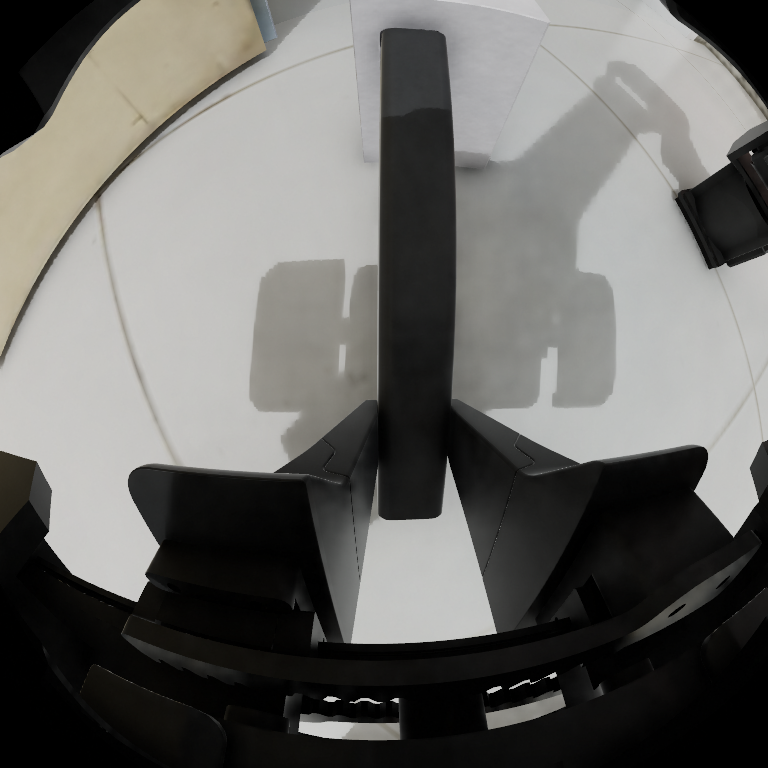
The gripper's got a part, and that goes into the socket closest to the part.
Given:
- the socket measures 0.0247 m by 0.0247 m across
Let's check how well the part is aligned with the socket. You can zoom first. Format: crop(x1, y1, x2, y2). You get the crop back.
crop(210, 0, 510, 300)
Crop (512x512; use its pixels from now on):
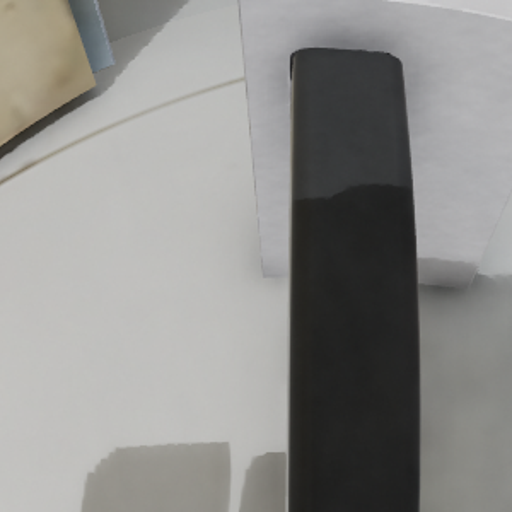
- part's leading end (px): (344, 80)
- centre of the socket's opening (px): (342, 90)
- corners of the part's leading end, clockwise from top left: (293, 45), (405, 54), (387, 114), (290, 107)
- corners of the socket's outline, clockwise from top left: (287, 47), (403, 53), (390, 131), (288, 126)
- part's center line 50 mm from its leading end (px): (349, 258)
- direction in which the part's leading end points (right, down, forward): [0.01, -0.97, -0.23]
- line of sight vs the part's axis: 45°
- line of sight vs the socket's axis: 32°
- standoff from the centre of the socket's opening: 4.6 mm
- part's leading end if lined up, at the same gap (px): (343, 99)
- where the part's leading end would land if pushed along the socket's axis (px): (343, 71)
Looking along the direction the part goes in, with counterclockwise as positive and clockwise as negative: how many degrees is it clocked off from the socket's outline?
-3°
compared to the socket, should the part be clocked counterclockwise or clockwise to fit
counterclockwise
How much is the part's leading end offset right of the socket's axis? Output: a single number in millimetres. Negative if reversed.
+0.5
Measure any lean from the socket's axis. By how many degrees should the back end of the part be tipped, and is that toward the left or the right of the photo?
2°, toward the right.
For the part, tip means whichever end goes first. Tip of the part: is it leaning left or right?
Right.
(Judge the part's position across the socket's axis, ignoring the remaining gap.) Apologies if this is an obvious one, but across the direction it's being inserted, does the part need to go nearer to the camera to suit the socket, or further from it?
further
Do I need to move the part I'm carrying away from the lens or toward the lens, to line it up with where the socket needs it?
I need to move it away from the lens.
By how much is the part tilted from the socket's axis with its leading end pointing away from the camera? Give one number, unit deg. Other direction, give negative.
-15
